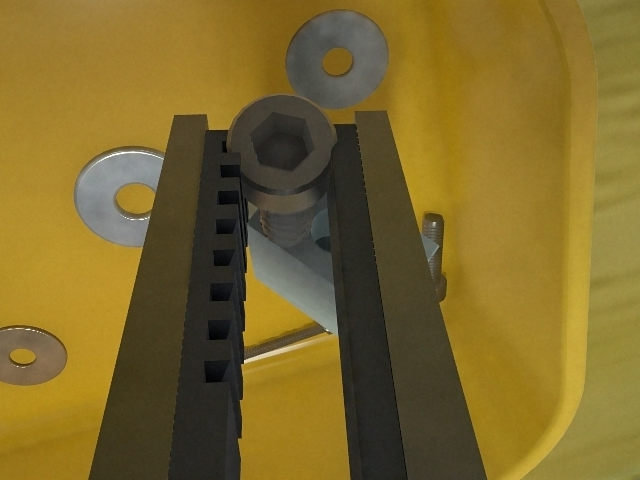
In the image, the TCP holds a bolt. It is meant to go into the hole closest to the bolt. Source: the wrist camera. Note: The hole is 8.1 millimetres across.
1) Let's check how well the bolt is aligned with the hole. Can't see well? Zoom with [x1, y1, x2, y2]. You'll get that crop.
[190, 130, 440, 380]
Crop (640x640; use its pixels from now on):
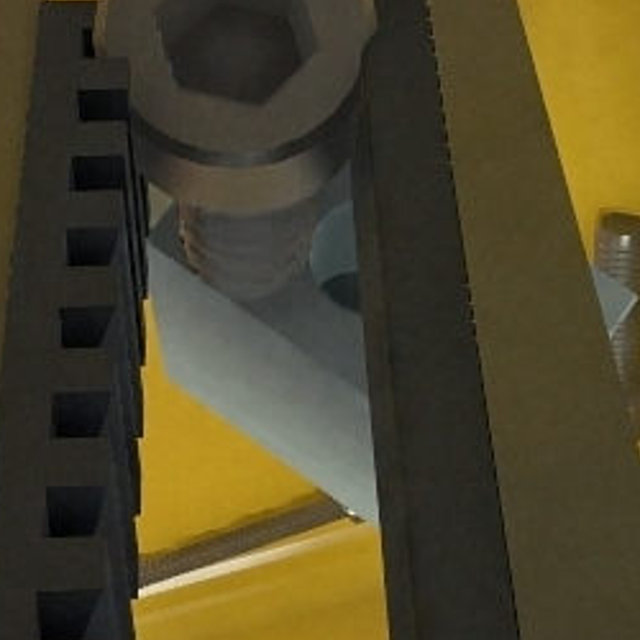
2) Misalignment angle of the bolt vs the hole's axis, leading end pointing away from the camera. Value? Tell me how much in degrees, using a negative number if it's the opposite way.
1
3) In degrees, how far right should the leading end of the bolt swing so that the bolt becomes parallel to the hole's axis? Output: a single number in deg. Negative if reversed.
-1
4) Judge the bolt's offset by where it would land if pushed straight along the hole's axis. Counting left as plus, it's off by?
8 mm
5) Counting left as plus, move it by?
-8 mm
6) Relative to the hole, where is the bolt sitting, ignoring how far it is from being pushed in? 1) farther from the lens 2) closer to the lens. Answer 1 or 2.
2
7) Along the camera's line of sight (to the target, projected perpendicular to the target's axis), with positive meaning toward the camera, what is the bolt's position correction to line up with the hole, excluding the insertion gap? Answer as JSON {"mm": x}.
{"mm": -5}
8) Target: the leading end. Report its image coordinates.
(247, 238)
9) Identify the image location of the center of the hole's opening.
(370, 255)
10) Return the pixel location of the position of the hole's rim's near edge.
(364, 314)
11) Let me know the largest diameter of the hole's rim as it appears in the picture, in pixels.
124 px
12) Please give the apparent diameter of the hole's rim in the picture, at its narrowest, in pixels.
117 px
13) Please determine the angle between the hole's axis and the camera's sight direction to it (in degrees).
18 deg
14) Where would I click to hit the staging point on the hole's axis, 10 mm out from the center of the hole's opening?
(381, 206)
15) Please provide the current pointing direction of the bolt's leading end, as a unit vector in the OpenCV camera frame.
[-0.03, 0.27, 0.96]
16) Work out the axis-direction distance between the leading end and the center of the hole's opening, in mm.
17 mm
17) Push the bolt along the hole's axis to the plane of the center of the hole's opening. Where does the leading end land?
(248, 317)
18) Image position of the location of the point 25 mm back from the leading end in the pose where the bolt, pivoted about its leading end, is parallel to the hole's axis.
(246, 60)
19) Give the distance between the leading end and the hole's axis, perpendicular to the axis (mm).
9 mm
